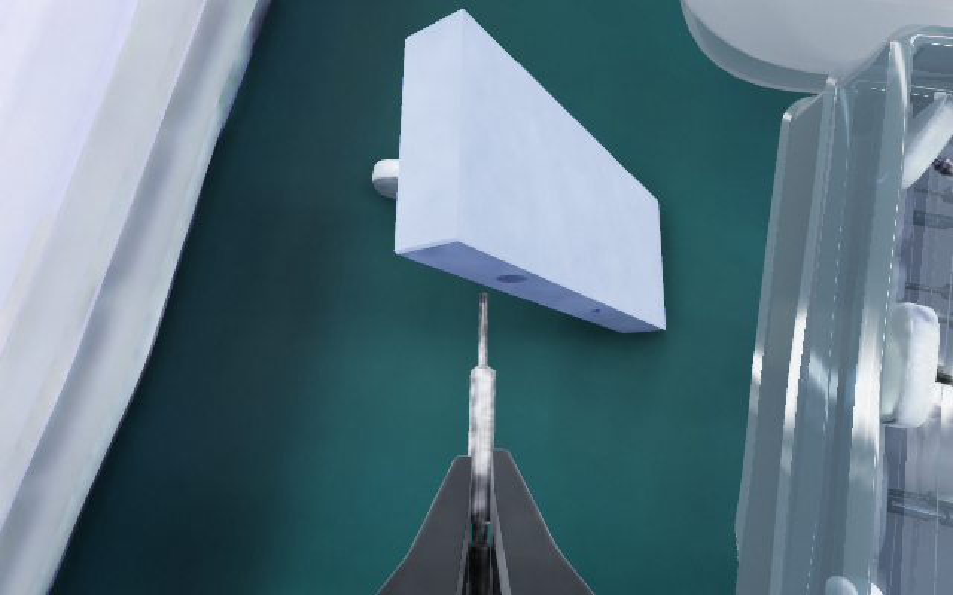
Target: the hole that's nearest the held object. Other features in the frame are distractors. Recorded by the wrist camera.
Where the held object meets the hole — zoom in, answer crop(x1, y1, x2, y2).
crop(380, 240, 570, 430)
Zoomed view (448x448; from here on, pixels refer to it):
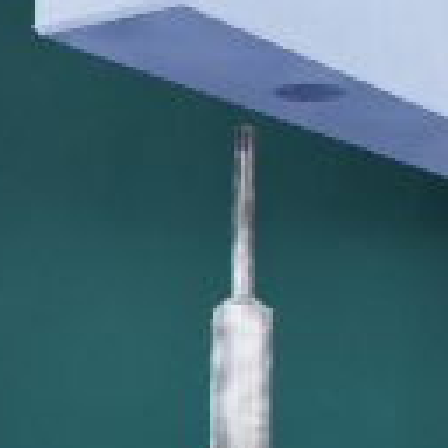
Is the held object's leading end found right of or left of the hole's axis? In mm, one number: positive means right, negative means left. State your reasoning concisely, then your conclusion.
Leading end at [245, 127], hole at [310, 92]
Gap along the axis ≈ 3.2 mm
Pushed straight in, it lands at [246, 97]
Its miss has a component of 64.5 px left
Scale that way ≈ 9.8 px/mm
Offset = 64.5 / 9.8 = 6.6 mm
Answer: -6.6
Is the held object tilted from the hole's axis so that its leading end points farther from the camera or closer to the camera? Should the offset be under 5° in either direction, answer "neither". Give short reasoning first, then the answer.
If it were straight, the held object would be seen about 77° from end-on
It's seen about 69° from end-on
Its back end leans 77 - 69 = 8° closer to the camera, so its leading end points farther from the camera
Answer: farther
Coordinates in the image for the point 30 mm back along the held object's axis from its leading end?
[240, 424]
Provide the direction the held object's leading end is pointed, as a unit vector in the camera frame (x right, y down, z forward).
[0.02, -0.94, 0.34]
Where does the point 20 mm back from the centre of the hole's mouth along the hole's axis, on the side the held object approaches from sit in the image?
[309, 290]
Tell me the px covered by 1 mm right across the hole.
9.9
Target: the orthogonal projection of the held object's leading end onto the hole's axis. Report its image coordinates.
[310, 123]
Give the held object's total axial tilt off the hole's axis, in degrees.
8°
